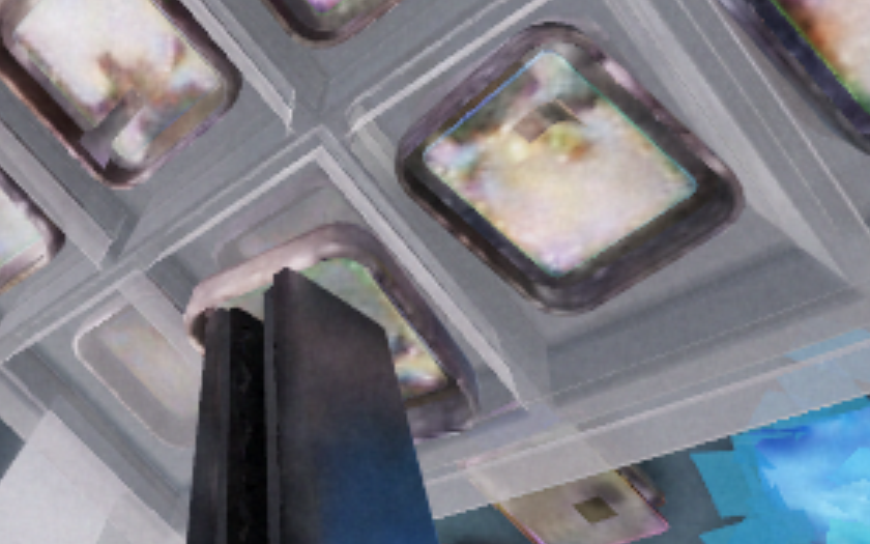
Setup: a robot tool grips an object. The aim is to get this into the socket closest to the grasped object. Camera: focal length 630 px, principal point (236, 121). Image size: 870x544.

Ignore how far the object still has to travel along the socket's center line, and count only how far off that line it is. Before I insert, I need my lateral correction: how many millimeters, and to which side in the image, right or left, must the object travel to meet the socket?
2 mm, left

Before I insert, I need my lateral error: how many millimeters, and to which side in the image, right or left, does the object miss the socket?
2 mm, right

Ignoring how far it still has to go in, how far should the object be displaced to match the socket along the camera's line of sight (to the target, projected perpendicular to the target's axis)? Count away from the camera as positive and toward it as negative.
+8 mm

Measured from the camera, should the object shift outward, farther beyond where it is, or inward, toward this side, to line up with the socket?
Outward

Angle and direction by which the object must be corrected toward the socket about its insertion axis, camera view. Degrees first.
7° counterclockwise

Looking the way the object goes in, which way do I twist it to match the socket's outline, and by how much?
Counterclockwise, 7°

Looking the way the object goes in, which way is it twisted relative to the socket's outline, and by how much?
Clockwise, 7°

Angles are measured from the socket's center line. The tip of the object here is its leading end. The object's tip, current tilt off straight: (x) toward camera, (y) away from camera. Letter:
x

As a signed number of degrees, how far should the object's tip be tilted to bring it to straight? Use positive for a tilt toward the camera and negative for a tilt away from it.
-5°

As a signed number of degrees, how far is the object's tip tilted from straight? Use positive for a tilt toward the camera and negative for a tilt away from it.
+5°

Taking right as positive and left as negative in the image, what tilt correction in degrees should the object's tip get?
5°

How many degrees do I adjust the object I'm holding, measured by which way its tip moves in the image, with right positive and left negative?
5°
